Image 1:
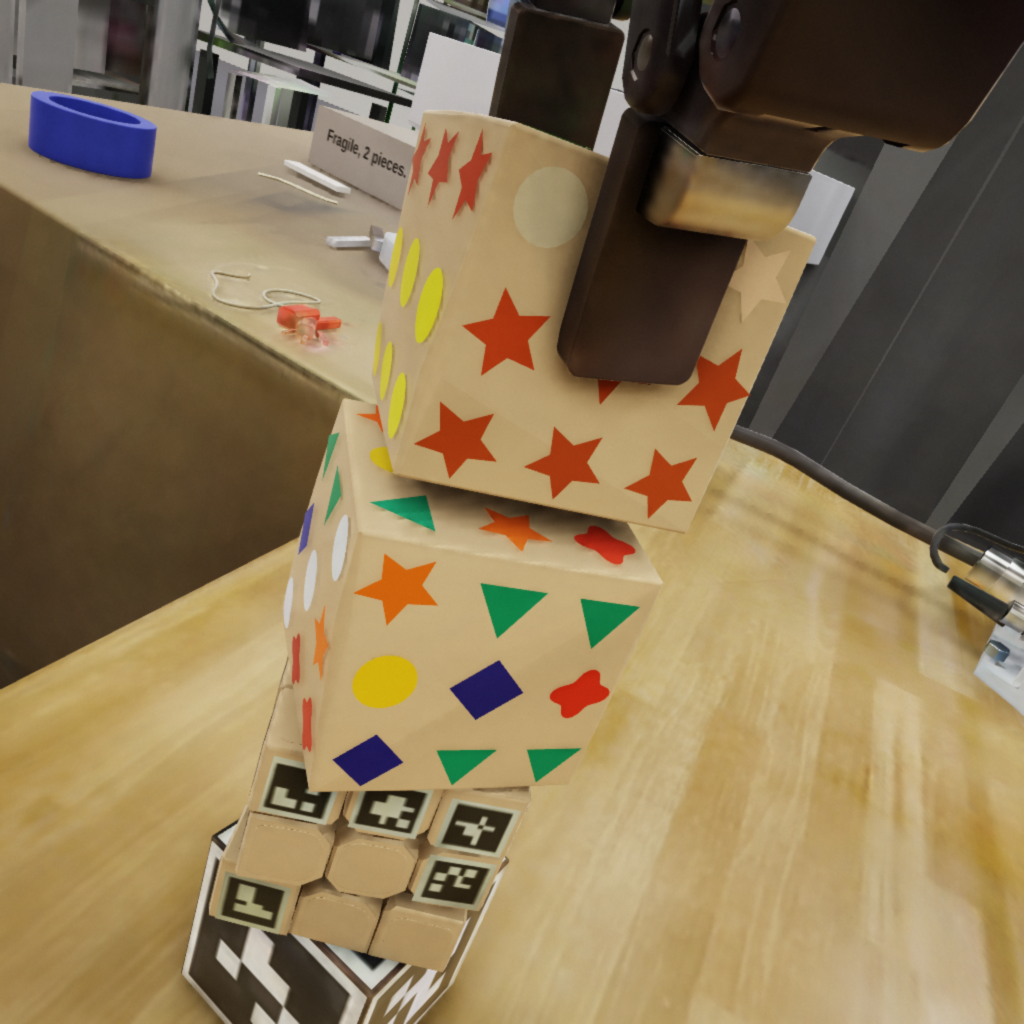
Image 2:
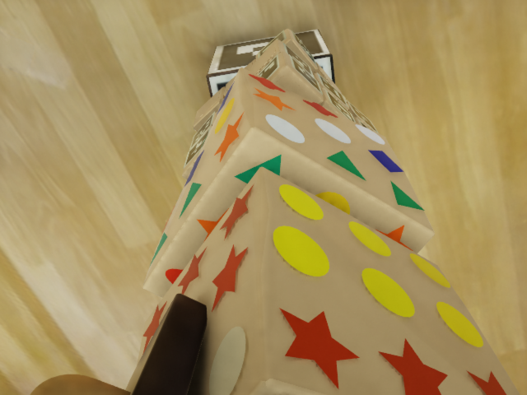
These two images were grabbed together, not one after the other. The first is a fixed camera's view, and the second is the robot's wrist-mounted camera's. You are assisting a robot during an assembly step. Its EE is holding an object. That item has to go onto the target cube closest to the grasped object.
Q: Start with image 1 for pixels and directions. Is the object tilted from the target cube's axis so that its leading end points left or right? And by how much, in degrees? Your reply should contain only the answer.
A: Right, 1°
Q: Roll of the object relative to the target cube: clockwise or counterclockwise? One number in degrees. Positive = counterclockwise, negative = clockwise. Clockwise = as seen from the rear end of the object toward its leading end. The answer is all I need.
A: -1
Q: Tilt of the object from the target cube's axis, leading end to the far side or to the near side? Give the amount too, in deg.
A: Near side, 4°
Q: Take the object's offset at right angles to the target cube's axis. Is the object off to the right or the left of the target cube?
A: It's off to the right.
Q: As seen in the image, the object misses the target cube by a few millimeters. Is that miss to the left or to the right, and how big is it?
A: To the right, 2.1 mm
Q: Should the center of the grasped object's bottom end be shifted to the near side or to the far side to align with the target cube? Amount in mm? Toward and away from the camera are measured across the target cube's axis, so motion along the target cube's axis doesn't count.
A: Near side, 4.9 mm
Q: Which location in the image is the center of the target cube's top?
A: [492, 477]
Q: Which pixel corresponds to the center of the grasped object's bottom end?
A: [513, 451]
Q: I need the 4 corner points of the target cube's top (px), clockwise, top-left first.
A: [344, 392], [580, 443], [668, 579], [360, 529]
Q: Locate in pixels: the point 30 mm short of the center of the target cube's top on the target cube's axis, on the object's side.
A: [541, 336]
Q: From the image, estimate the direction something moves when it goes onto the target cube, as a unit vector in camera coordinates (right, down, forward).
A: [-0.31, 0.85, 0.43]
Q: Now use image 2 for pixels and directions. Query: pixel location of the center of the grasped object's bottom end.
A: [289, 292]
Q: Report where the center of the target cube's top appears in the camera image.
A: [284, 265]
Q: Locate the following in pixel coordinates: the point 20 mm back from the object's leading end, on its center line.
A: [299, 352]
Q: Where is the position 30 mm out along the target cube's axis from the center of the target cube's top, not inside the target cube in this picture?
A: [290, 350]
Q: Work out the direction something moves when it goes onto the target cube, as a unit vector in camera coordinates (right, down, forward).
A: [-0.01, -0.49, 0.87]
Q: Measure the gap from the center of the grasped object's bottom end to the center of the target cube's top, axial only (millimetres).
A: 4.8 mm
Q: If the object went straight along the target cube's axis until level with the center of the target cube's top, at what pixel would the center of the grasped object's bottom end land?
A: [288, 280]
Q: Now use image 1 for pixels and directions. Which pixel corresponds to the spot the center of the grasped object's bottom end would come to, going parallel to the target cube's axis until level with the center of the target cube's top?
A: [505, 472]
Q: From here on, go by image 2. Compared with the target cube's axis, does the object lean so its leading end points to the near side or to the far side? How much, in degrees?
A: Near side, 3°
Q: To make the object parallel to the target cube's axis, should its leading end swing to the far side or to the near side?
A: Far side
